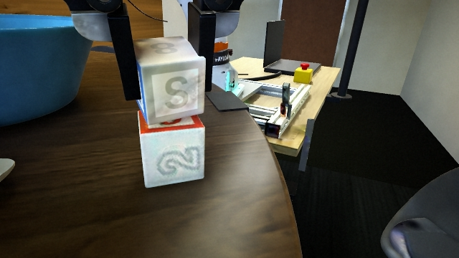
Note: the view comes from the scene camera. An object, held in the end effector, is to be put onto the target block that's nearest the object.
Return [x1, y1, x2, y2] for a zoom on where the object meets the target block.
[120, 10, 280, 170]
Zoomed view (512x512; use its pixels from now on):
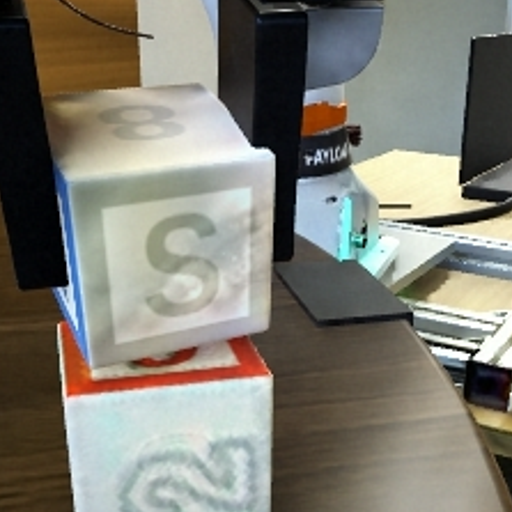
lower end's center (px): [154, 301]
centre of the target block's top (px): [158, 344]
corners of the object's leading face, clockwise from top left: [42, 272], [206, 244], [272, 332], [89, 374]
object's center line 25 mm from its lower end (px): [146, 156]
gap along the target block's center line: 0.44 cm
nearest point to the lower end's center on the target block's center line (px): [157, 318]
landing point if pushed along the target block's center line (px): [156, 327]

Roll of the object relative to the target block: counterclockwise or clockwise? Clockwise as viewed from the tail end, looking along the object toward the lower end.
counterclockwise

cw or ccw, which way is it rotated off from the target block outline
ccw

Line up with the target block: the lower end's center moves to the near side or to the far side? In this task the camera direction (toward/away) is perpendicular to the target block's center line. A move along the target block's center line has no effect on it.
near side

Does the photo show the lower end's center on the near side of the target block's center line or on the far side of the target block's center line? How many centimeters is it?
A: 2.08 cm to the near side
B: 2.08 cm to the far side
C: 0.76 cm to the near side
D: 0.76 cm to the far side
D

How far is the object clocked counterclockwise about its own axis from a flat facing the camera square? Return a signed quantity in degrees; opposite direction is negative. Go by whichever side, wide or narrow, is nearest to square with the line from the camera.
16

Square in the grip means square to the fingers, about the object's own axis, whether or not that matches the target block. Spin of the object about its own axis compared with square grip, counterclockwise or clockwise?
counterclockwise

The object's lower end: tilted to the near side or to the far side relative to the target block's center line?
far side

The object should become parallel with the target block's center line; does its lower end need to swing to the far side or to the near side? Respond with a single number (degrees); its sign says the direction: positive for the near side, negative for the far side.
14
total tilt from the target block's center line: 14 degrees
